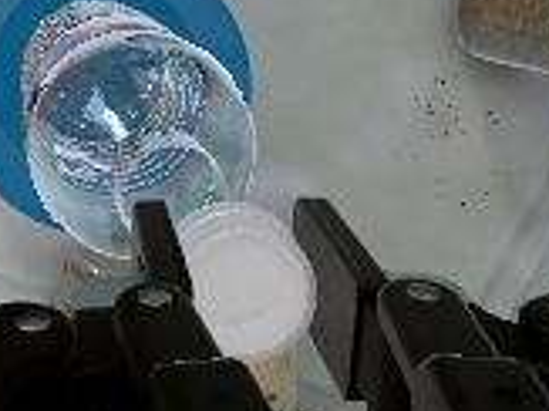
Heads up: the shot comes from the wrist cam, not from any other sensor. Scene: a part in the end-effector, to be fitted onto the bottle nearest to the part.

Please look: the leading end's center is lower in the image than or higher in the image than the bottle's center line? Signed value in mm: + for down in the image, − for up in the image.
9.0
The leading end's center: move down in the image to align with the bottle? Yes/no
no
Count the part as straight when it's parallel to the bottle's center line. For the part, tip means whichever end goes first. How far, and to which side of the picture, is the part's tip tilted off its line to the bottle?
4° to the right
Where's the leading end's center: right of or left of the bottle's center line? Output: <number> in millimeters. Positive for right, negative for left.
7.2
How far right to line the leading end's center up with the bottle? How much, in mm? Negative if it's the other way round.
-7.2
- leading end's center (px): (229, 270)
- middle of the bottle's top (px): (175, 200)
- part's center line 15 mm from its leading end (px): (245, 298)
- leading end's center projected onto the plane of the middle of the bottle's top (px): (206, 238)
